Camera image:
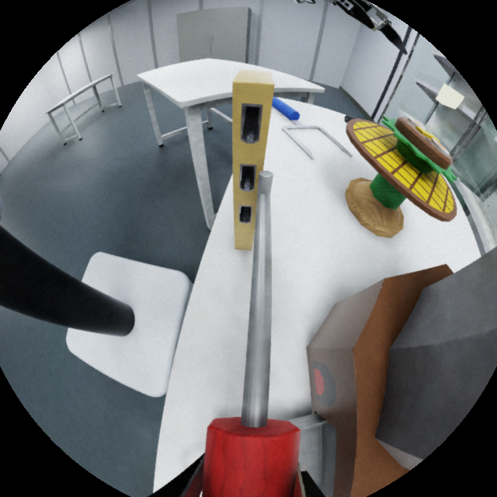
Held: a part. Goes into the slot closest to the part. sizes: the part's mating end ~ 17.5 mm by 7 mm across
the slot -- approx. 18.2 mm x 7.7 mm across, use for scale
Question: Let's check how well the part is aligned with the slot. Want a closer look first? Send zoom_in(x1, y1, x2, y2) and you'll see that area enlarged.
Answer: zoom_in(170, 150, 360, 340)
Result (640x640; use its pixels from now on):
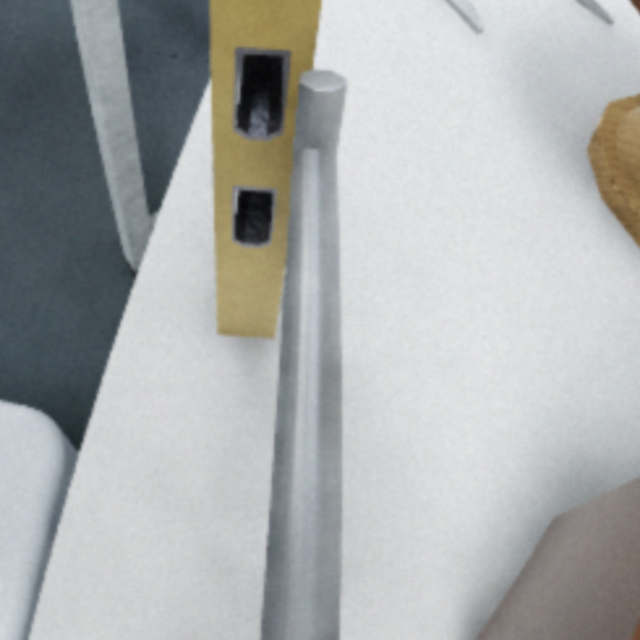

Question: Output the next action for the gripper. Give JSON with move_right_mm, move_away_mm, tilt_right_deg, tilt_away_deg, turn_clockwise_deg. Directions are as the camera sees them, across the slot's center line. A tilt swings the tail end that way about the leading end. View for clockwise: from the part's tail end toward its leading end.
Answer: {"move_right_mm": -9.4, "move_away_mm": 0.6, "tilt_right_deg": 1, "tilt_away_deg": 12, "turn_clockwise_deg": 1}

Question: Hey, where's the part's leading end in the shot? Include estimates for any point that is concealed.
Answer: [317, 115]

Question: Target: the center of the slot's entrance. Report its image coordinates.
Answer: [260, 97]

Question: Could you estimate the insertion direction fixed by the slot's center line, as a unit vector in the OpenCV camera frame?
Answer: [0.05, -0.89, 0.46]

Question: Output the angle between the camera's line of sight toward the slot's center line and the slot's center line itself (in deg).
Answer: 42

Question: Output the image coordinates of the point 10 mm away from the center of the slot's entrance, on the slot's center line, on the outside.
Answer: [257, 139]

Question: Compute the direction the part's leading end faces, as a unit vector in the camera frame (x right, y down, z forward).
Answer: [0.07, -0.77, 0.64]

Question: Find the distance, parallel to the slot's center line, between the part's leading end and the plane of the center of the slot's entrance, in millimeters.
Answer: 5 mm
